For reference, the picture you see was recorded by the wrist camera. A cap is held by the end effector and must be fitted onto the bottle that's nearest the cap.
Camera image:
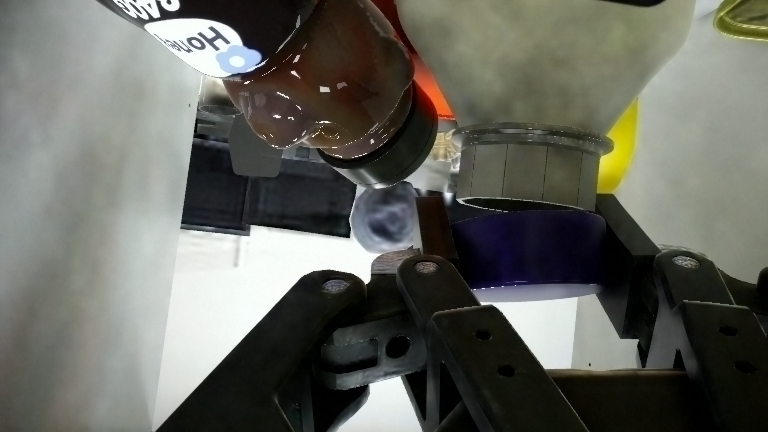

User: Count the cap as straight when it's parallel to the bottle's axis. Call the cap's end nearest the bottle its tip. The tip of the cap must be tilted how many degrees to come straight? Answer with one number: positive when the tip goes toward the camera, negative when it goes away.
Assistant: +8°

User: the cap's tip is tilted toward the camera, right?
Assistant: no

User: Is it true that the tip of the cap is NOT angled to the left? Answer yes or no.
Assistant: no
